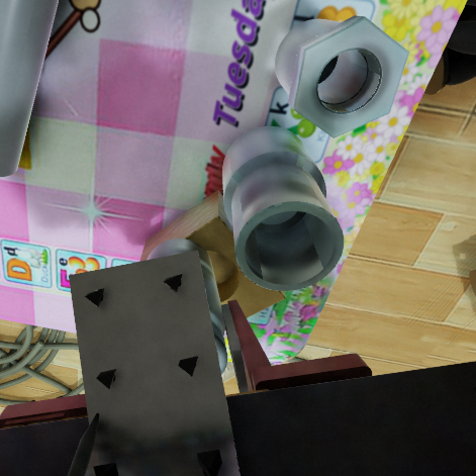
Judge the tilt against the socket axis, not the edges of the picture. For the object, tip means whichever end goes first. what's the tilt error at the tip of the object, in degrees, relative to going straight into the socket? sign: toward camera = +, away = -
-6°
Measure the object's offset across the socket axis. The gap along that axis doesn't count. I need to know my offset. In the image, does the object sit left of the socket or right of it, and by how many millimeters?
Left of it, 14.9 mm
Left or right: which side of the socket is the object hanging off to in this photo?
left
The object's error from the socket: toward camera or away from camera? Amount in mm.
Toward camera, 7.3 mm.
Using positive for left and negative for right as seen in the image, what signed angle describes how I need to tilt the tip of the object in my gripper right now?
-6°
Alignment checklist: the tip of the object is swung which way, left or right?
left
